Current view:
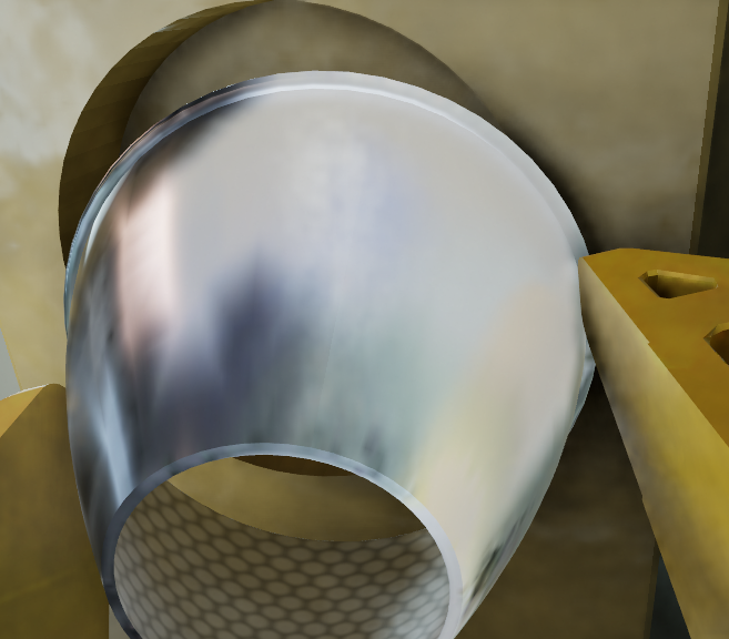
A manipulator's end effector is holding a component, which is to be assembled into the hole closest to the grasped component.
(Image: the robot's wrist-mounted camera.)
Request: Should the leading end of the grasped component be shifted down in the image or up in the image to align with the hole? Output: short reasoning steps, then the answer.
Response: Leading end at (327, 348), hole at (285, 272)
Gap along the axis ≈ 9.3 mm
Pushed straight in, it lands at (341, 320)
Its miss has a component of 43.5 px down in the image
Scale that way ≈ 5.94 px/mm
Offset = 43.5 / 5.94 = 7.3 mm
So: up

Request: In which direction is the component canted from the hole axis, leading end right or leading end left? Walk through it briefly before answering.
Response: Leading end at (327, 348)
30 mm back along its center line: (301, 480)
If it were straight, that would be at (258, 476)
The difference has a component of 42.9 px right
At about 9.12 px/mm, that's 42.9 / 9.12 = 4.7 mm
Its tail end leans asin(4.7 / 30) = 9° that way, so its leading end points left
So: left

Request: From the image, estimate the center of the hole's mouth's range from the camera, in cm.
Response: 10.9 cm
